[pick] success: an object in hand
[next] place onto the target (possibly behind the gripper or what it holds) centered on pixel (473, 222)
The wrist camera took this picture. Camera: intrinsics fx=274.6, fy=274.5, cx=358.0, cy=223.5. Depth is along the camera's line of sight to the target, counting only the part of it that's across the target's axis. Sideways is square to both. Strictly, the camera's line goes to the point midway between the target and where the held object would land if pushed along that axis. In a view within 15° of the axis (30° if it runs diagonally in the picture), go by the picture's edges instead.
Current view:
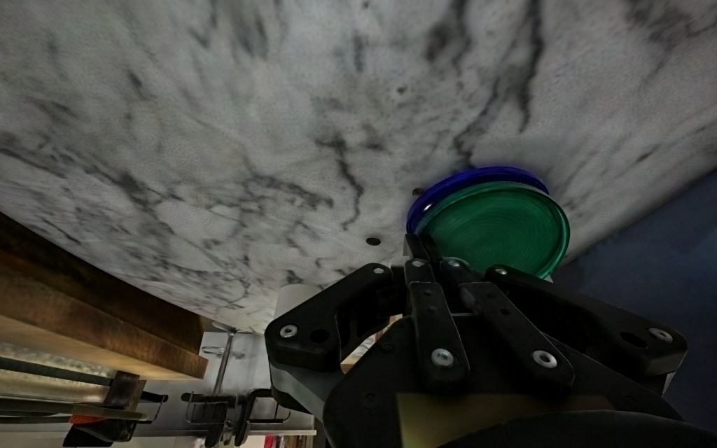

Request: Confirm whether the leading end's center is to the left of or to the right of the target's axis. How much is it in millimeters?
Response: 1 mm right

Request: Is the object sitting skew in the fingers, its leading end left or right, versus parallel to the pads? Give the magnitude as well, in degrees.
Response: 5° right

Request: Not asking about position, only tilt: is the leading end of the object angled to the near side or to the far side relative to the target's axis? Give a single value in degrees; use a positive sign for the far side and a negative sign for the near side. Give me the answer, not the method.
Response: 19

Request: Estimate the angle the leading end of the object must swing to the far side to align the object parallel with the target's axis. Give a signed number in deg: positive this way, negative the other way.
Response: -19

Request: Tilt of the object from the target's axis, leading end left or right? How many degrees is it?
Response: 3° left

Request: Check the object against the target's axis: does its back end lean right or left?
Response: right

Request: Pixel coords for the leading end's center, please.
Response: (482, 246)

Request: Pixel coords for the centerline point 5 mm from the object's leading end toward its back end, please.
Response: (484, 251)

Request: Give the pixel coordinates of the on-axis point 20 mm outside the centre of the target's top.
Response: (482, 248)

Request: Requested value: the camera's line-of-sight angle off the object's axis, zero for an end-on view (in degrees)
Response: 42

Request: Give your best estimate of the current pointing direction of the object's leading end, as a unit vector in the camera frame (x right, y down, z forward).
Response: [0.10, -0.57, 0.82]

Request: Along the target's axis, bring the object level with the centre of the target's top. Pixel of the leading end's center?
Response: (474, 221)

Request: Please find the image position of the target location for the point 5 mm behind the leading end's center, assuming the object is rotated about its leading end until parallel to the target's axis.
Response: (484, 253)
